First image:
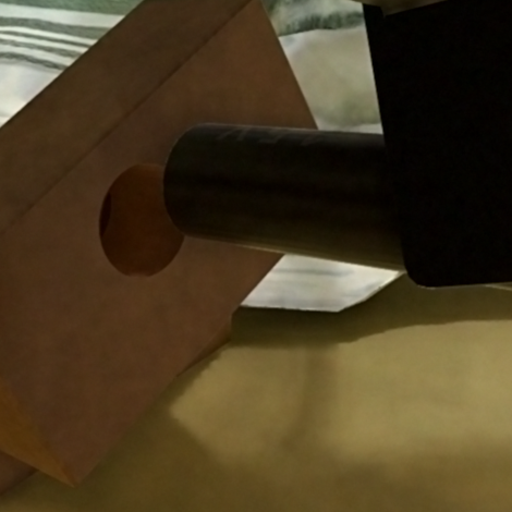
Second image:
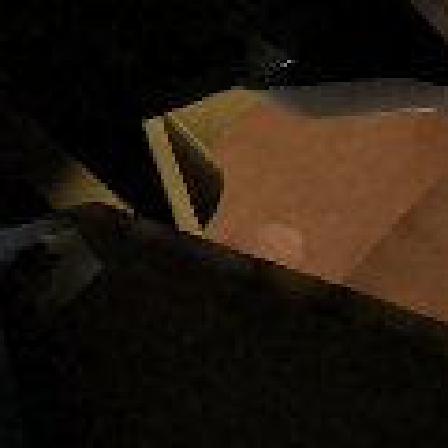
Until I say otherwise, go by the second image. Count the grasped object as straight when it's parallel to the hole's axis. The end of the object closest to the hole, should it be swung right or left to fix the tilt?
It should be swung left.
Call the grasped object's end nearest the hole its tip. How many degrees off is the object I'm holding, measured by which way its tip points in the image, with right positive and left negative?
5°
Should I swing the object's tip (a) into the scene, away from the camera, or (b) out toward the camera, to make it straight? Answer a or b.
a
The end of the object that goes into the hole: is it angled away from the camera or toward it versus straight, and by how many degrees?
Toward the camera, 2°
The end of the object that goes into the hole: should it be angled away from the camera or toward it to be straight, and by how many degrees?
Away from the camera, 2°
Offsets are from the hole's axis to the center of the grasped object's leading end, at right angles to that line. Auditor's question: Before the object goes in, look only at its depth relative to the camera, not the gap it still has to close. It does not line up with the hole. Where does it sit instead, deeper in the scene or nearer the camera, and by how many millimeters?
Nearer the camera, 6.2 mm
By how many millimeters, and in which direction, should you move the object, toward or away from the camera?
6.2 mm away from the camera
